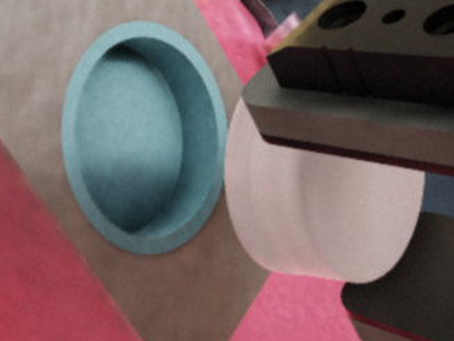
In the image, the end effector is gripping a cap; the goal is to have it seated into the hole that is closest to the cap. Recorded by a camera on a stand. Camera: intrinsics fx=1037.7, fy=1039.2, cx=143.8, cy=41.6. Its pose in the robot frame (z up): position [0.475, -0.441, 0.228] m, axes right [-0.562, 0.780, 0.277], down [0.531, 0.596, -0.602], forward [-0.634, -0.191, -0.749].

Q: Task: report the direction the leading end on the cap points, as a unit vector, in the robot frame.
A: [0.00, -0.69, -0.72]
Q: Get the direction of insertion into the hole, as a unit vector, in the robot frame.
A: [0.00, -0.61, -0.79]
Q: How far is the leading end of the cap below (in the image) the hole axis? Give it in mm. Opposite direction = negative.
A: +5.8
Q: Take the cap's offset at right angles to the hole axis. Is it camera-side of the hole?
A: No.
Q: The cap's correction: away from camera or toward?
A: Toward the camera.
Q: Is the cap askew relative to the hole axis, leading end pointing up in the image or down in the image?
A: up
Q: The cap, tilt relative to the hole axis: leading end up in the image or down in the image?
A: up
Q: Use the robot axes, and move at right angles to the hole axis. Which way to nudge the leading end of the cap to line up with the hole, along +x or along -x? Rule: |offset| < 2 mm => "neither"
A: neither
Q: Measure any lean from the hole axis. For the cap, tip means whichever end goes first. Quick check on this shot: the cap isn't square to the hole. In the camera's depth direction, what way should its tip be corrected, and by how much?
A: Away from the camera, 4°
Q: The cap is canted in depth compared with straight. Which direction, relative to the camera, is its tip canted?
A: Toward the camera
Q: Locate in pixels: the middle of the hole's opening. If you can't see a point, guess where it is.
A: (151, 136)
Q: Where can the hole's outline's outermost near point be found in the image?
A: (74, 139)
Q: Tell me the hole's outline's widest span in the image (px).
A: 201 px
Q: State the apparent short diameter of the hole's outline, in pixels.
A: 142 px
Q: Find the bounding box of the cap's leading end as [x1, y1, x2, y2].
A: [223, 58, 344, 272]
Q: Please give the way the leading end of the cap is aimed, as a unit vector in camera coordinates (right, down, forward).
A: [-0.74, 0.02, 0.67]
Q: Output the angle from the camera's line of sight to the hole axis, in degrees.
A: 44°
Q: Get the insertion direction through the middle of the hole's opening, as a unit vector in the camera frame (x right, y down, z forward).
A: [-0.69, 0.12, 0.71]
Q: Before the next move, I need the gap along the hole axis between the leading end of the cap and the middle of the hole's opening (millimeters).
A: 26.6 mm
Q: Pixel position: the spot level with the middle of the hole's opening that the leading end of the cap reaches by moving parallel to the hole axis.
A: (165, 169)
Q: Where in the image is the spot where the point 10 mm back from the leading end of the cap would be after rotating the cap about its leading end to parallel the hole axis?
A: (342, 162)
